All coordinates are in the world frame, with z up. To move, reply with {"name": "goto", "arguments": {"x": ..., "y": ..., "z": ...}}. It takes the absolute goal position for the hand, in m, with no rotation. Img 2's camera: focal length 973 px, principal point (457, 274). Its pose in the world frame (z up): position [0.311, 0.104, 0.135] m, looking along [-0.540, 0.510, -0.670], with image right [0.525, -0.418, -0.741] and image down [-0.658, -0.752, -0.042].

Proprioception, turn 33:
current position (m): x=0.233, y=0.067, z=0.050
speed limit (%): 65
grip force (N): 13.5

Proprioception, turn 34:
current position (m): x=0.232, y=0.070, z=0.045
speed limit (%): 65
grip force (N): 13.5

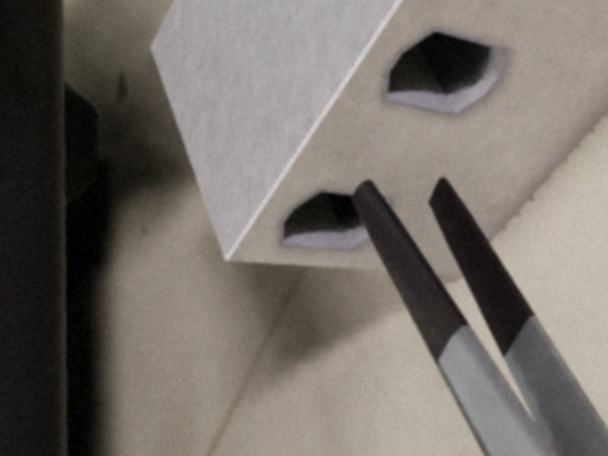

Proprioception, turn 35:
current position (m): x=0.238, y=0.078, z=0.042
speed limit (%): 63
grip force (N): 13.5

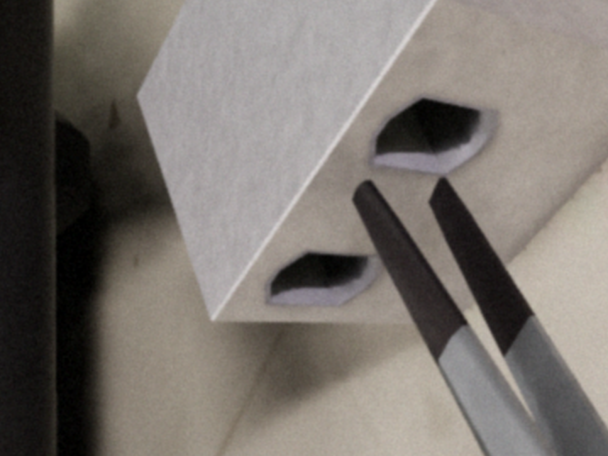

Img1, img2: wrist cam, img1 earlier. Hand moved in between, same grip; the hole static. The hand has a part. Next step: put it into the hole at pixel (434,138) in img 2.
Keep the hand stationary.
{"name": "goto", "arguments": {"x": 0.238, "y": 0.078, "z": 0.042}}
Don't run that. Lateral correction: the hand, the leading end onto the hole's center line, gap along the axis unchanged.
{"name": "goto", "arguments": {"x": 0.246, "y": 0.078, "z": 0.039}}
